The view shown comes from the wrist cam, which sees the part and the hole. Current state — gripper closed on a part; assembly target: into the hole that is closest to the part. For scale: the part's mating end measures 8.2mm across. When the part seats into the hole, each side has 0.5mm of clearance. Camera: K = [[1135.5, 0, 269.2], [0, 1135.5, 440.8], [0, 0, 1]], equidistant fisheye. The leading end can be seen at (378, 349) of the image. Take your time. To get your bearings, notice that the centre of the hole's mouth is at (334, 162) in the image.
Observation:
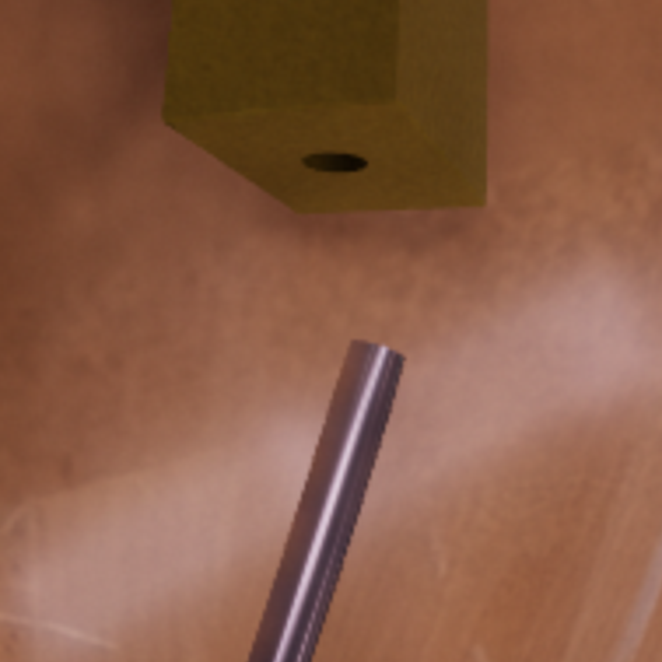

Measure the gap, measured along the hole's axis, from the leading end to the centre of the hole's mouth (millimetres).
25.5 mm
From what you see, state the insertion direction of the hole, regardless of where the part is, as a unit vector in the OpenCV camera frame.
[0.06, -1.00, 0.06]
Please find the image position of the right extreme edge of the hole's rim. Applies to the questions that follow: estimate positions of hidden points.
(368, 164)
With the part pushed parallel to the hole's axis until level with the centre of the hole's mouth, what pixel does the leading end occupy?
(386, 169)
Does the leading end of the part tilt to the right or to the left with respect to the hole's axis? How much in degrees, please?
right, 14 deg
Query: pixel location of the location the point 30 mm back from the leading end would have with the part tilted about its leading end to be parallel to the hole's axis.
(365, 571)
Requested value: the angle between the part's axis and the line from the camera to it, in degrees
81 deg
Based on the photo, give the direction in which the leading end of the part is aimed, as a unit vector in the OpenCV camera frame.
[0.30, -0.95, 0.05]
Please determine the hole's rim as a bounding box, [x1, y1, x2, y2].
[301, 152, 367, 172]
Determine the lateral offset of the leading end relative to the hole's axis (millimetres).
7.4 mm
